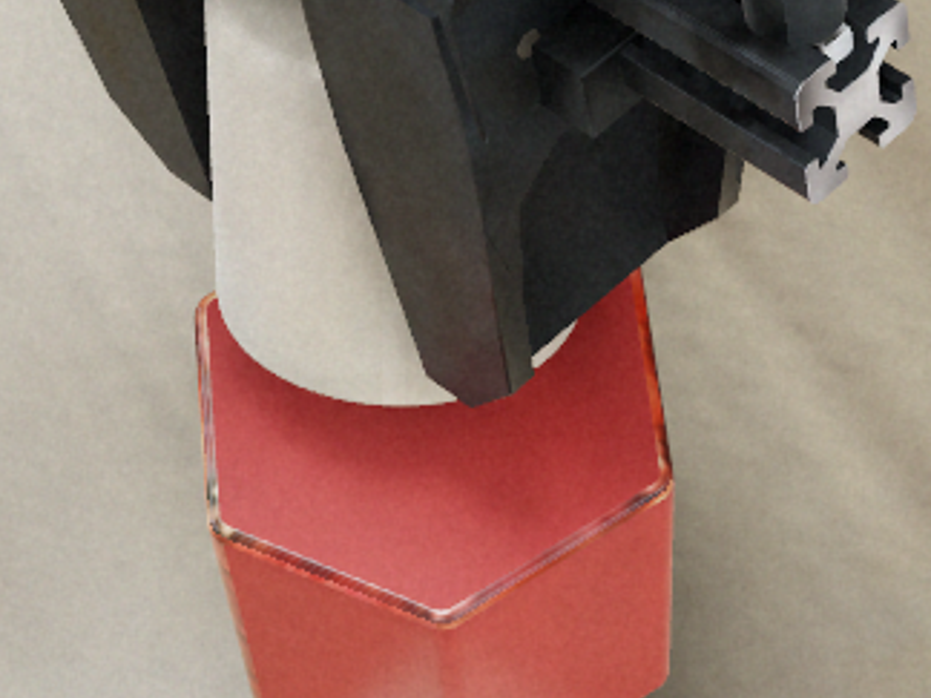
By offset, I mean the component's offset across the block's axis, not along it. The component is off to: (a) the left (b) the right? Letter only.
a

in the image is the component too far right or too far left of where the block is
too far left

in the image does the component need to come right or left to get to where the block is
right

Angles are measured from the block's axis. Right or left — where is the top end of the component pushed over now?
It is pushed over to the right.

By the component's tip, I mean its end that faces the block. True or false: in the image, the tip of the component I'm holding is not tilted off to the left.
False

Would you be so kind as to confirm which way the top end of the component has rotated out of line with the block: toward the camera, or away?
Away

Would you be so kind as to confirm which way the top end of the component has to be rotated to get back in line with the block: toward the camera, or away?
Toward

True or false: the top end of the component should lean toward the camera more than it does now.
True

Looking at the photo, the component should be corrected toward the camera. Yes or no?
Yes

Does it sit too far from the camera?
Yes.
